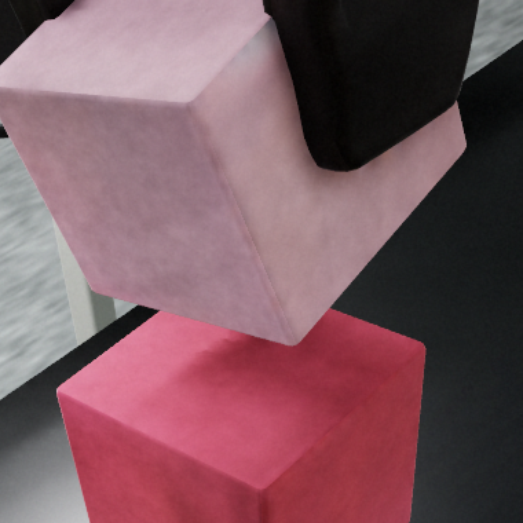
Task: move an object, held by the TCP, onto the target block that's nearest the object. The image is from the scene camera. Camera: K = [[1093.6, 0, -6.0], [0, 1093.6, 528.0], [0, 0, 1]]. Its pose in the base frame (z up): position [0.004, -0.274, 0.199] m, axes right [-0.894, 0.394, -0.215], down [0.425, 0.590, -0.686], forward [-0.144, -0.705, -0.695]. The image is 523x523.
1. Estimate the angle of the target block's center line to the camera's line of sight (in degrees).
52°
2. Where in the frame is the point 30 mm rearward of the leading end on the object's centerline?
(185, 15)
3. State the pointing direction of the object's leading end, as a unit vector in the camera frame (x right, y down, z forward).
[0.47, 0.59, 0.66]
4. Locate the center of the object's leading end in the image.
(268, 226)
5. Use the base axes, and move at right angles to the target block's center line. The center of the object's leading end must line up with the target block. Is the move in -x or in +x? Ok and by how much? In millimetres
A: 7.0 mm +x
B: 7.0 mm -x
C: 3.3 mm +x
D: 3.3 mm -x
A
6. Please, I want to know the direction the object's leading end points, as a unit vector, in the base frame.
[-0.26, 0.07, -0.96]
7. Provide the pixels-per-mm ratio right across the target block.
7.4
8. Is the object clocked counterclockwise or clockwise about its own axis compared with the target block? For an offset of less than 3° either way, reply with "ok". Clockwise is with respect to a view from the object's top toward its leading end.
ok
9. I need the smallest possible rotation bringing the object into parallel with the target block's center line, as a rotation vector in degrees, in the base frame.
[-4, -15, 0]
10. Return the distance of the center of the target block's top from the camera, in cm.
15.6 cm
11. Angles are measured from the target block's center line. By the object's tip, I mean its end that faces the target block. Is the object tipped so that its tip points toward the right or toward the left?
Its tip points toward the right.
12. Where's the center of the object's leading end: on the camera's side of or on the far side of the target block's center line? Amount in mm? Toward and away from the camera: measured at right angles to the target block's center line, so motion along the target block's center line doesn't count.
Far side, 4.7 mm
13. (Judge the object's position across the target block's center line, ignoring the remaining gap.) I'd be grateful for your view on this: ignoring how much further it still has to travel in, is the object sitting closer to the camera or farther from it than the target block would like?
farther
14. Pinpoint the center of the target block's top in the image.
(235, 365)
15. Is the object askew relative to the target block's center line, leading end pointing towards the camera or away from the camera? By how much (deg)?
Away, 5°
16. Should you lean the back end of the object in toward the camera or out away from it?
away
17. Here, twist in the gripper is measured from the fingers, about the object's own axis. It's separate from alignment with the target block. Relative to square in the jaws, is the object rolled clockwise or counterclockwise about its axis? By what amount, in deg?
Clockwise, 1°
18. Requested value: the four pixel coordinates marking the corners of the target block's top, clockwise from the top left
(51, 387), (218, 262), (433, 341), (257, 496)
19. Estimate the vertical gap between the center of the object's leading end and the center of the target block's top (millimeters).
18.3 mm
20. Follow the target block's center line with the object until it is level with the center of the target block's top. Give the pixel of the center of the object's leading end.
(273, 341)
